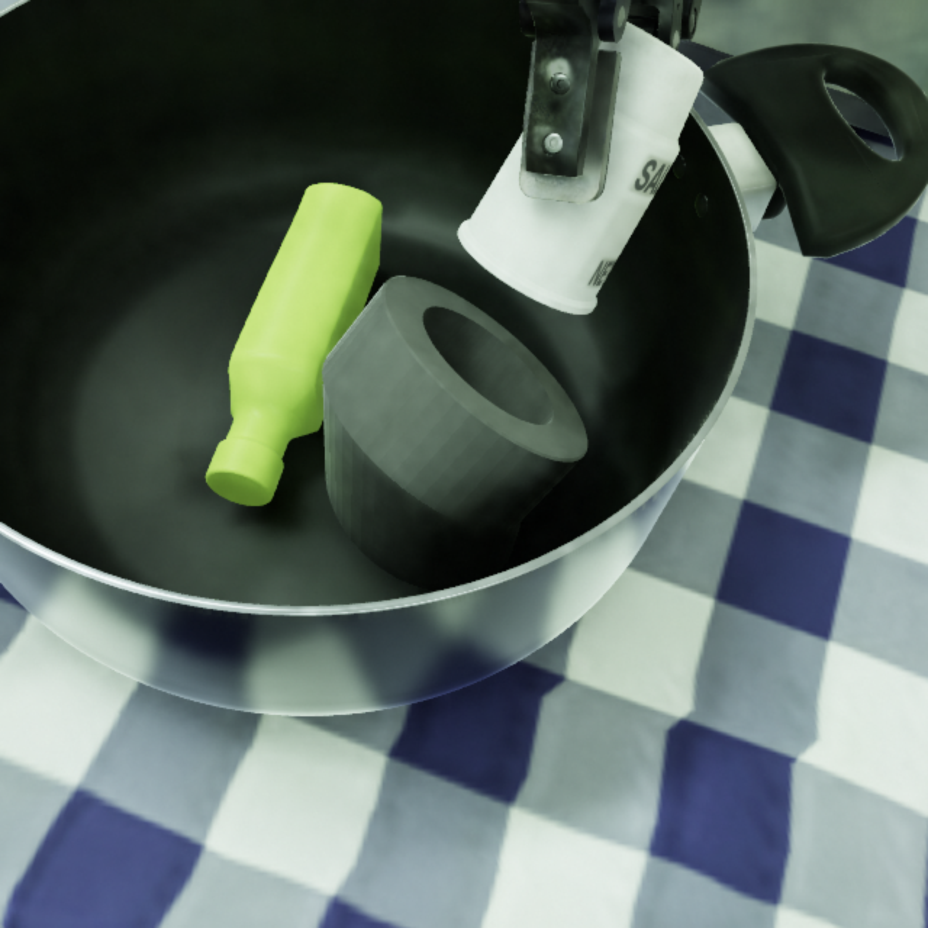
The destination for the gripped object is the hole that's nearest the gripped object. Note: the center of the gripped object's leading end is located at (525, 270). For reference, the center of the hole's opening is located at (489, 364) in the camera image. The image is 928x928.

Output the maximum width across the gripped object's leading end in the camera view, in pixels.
156 px
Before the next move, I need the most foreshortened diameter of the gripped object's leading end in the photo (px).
42 px
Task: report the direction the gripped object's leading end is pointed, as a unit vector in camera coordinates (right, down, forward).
[-0.47, 0.76, 0.44]
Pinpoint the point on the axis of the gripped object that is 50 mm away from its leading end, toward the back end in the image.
(619, 112)
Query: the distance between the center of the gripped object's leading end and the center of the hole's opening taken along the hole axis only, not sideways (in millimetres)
29 mm
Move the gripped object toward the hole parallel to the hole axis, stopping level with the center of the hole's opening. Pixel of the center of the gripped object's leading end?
(464, 342)
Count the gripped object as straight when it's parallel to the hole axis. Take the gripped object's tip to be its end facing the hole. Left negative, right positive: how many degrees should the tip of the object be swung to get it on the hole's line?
-9°
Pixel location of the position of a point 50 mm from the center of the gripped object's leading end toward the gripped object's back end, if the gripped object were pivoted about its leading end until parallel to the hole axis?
(644, 130)
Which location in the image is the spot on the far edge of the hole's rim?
(505, 344)
